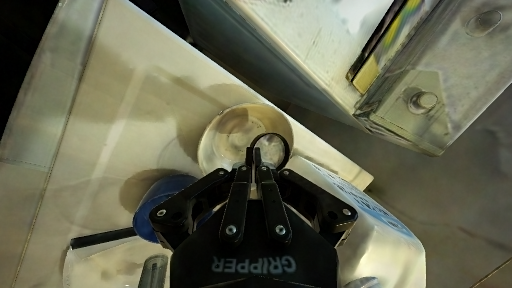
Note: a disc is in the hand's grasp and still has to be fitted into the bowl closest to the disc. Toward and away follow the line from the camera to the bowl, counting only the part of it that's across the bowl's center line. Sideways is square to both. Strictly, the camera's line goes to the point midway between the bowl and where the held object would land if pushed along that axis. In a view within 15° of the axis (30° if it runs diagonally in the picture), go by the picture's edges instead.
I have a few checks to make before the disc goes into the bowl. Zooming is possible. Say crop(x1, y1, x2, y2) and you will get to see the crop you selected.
crop(160, 20, 340, 200)
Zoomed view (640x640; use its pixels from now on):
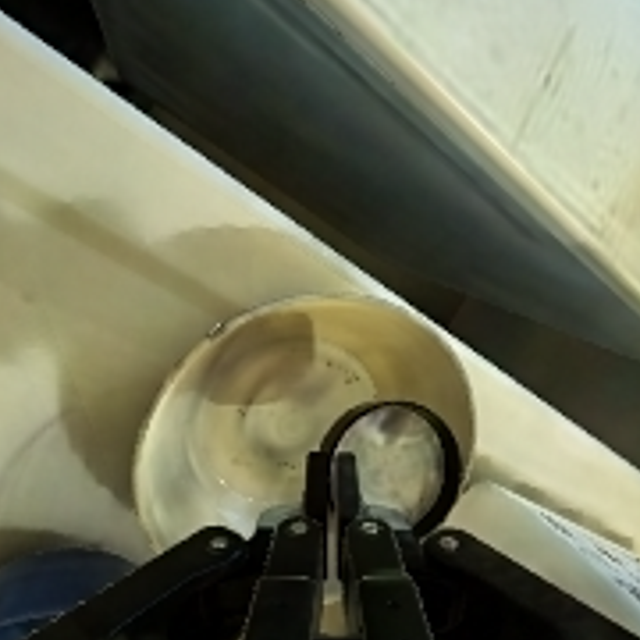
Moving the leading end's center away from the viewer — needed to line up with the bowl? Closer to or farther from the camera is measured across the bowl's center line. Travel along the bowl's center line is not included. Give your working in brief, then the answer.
Leading end at (381, 469), bowl at (322, 472)
Gap along the axis ≈ 25.2 mm
Pushed straight in, it lands at (356, 438)
Its miss has a component of 7.9 px toward the viewer
Scale that way ≈ 2.1 px/mm
Offset = 7.9 / 2.1 = 3.8 mm
Answer: Yes
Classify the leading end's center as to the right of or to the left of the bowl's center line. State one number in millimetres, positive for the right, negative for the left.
18.9
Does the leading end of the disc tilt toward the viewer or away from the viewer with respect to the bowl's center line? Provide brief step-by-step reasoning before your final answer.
Leading end at (381, 469)
10 mm back along its center line: (393, 474)
If it were straight, that would be at (393, 483)
The difference has a component of 6.4 px toward the viewer
At about 2.31 px/mm, that's 6.4 / 2.31 = 2.8 mm
Its rear end leans asin(2.8 / 10) = 16° that way, so its leading end points away from the viewer
Answer: Away
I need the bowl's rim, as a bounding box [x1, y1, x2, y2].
[141, 300, 472, 606]
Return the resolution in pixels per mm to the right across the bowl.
2.5
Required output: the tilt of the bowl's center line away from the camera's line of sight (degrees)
34
